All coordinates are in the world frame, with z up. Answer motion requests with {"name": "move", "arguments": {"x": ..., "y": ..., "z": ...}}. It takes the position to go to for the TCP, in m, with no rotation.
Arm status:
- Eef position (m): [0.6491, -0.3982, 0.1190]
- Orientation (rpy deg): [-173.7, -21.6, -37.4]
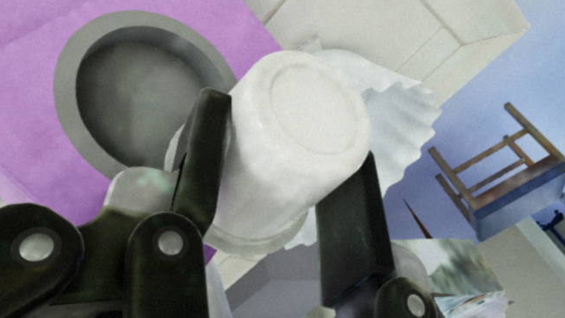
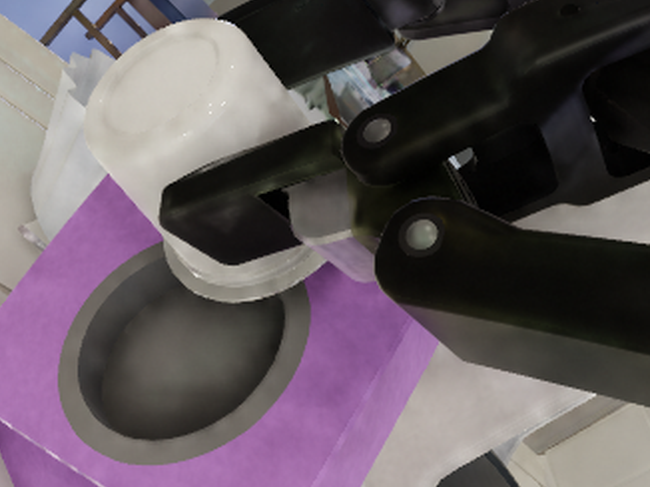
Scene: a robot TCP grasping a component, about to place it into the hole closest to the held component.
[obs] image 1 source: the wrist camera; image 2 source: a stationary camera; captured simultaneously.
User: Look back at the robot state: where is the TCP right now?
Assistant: [0.6491, -0.3982, 0.1190]
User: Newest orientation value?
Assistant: [-173.7, -21.6, -37.4]
